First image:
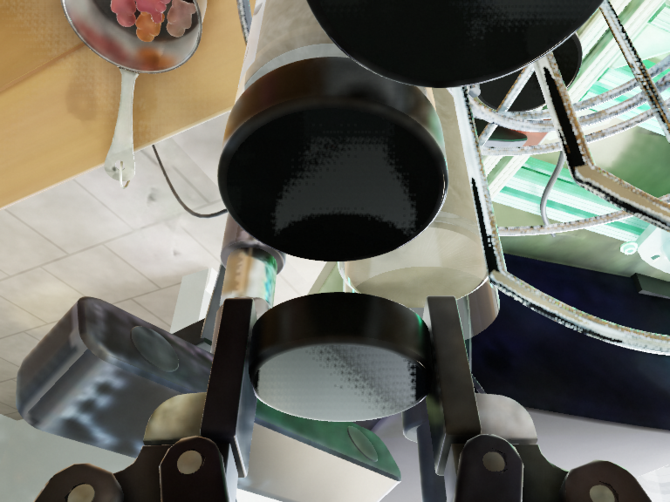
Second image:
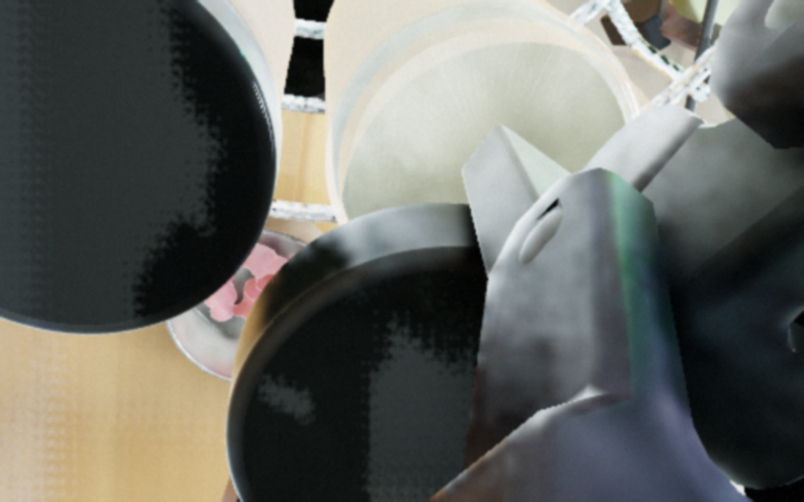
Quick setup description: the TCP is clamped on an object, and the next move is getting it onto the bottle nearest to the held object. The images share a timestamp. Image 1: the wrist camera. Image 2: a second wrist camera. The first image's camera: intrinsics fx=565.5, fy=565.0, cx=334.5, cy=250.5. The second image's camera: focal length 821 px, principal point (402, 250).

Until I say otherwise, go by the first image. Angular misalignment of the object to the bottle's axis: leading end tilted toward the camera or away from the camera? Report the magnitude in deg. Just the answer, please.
0°
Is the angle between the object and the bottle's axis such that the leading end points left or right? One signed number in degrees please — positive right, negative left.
-1
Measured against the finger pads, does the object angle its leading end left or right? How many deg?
Right, 1°
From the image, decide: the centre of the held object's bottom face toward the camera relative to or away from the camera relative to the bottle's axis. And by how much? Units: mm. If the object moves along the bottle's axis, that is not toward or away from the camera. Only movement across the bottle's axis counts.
0 mm
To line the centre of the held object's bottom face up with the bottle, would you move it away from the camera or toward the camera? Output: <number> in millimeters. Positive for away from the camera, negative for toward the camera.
0
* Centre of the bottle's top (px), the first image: (417, 271)
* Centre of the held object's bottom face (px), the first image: (340, 341)
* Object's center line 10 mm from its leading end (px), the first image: (340, 377)
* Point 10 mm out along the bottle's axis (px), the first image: (419, 302)
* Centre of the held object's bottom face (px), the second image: (428, 378)
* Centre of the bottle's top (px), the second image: (490, 173)
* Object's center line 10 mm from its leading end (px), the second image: (439, 431)
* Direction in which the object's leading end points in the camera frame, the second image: [-0.09, -0.42, 0.90]
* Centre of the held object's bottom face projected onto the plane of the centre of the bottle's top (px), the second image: (410, 294)
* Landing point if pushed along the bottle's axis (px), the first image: (341, 275)
